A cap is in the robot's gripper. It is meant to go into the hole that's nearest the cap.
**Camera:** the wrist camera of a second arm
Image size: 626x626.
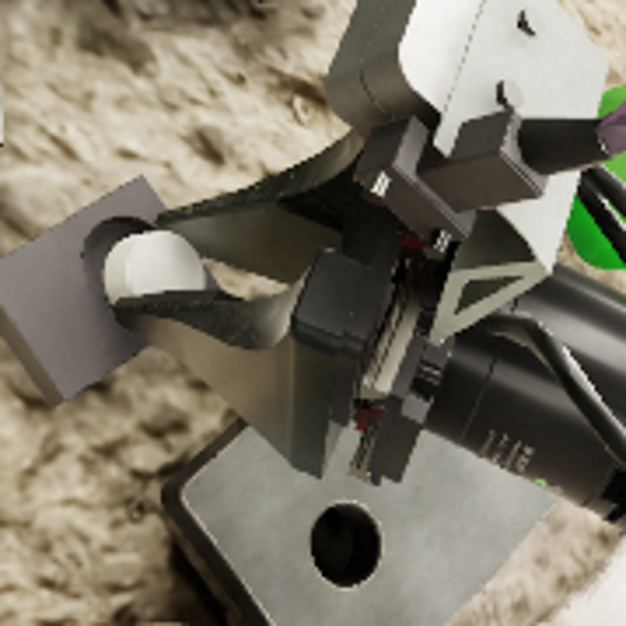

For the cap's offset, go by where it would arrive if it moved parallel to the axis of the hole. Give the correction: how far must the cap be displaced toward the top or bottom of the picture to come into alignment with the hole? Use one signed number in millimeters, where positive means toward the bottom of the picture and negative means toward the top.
-7.7 mm

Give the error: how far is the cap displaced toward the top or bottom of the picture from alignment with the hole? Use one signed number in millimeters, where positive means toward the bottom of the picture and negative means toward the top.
+7.7 mm

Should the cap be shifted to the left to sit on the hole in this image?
Yes

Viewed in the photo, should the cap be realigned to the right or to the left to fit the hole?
Left

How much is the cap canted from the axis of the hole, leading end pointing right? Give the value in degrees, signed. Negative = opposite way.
-14

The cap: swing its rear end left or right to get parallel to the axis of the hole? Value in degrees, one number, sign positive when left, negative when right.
14

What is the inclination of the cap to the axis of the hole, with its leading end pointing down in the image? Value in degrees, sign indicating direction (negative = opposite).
-7

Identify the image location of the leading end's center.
(141, 280)

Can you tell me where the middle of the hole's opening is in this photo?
(129, 261)

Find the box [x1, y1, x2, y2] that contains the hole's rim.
[82, 216, 175, 308]

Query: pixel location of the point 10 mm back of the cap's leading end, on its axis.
(158, 277)

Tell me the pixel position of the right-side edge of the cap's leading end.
(179, 285)

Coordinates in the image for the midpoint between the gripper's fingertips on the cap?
(134, 259)

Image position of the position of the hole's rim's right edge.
(175, 266)

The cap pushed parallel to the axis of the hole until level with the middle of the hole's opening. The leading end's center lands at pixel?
(136, 284)

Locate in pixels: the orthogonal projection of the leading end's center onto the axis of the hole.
(134, 257)

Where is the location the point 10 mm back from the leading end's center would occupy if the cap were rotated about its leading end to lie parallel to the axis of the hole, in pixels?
(152, 273)
